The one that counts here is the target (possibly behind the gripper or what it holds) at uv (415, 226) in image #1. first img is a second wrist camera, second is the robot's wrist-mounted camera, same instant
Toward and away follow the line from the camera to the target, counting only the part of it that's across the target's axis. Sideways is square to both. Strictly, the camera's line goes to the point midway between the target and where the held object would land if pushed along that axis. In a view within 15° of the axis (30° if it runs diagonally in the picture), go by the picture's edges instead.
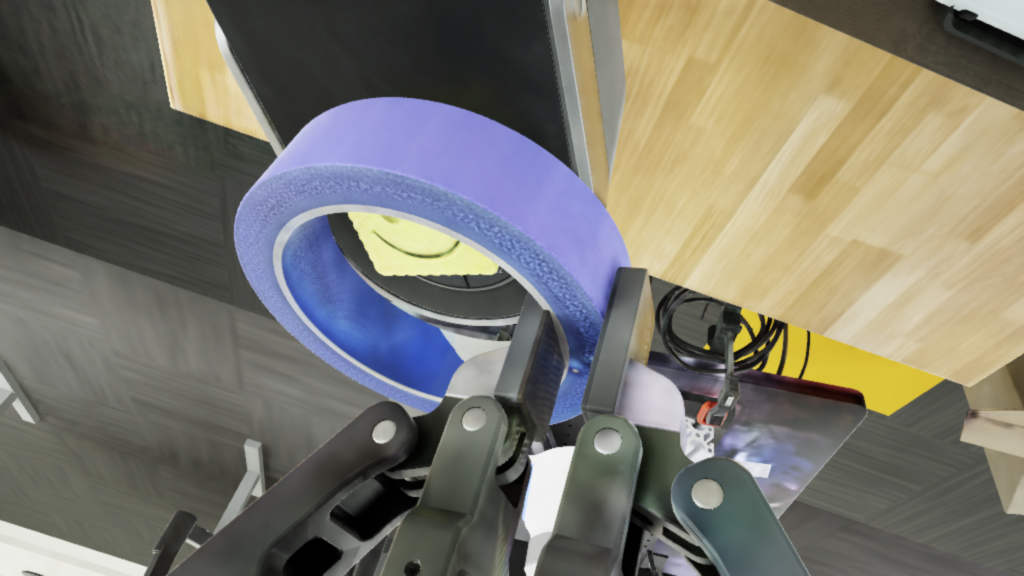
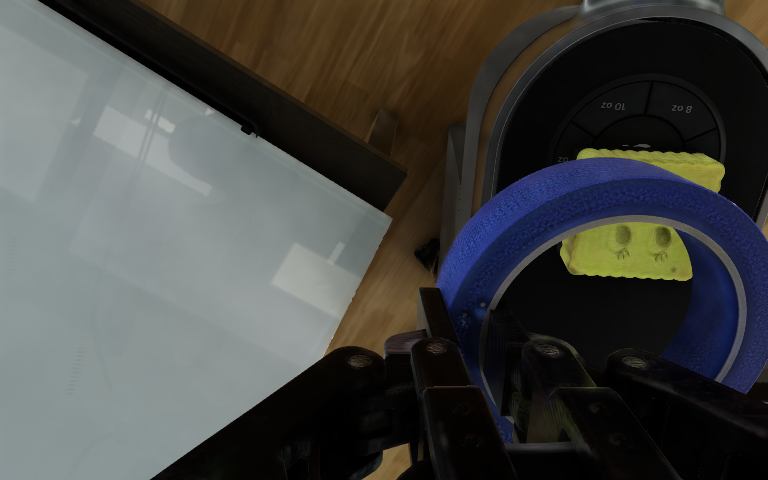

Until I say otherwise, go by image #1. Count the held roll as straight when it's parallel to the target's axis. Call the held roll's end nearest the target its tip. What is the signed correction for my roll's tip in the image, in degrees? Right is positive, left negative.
-3°

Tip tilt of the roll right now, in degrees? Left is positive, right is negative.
-3°

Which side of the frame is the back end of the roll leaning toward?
Left

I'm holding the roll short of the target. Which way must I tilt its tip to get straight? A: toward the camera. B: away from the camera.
B

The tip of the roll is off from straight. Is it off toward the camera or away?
toward

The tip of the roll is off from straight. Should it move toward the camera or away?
away

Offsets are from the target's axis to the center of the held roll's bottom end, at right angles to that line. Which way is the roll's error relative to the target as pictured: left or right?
Right

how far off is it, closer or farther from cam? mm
closer, 31.8 mm
